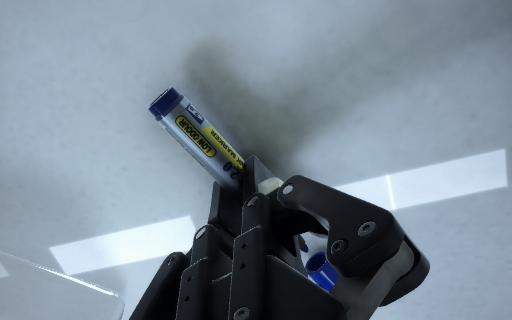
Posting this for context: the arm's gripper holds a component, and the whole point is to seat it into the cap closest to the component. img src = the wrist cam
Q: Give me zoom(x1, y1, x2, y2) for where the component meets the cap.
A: zoom(270, 210, 370, 310)
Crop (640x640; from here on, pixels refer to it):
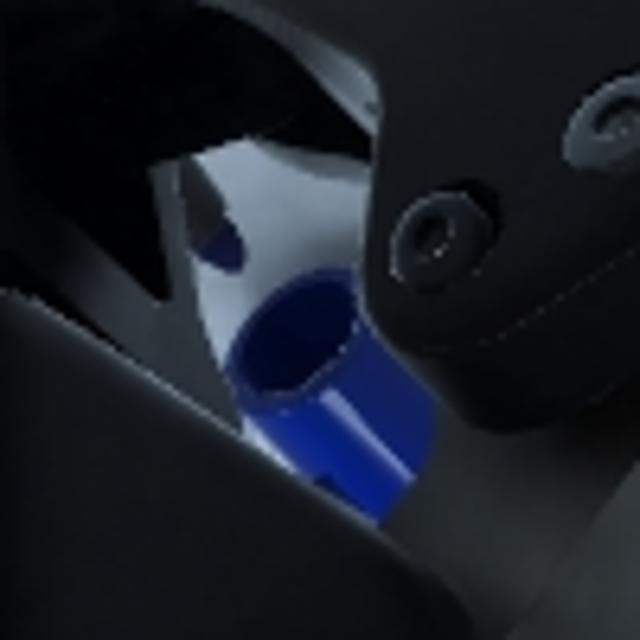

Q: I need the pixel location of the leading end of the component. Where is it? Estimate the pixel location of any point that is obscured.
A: (241, 268)

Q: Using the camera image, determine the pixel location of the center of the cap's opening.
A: (297, 337)

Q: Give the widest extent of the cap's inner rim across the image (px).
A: 143 px

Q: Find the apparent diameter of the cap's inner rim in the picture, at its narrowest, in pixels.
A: 82 px

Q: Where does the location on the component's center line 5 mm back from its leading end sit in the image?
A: (210, 235)

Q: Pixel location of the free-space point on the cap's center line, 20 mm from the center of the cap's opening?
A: (171, 197)

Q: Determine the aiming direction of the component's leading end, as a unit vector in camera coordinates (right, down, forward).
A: [0.63, 0.69, 0.36]

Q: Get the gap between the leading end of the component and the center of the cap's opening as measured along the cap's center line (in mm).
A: 11.0 mm

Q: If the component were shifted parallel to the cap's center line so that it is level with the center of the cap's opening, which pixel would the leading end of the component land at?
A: (310, 344)

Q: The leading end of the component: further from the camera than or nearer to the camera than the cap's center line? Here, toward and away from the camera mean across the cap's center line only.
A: nearer

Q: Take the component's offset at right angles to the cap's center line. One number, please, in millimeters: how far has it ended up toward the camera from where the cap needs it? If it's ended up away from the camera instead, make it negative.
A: +2.4 mm

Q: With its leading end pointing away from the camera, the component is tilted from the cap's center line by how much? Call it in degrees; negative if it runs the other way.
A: 4
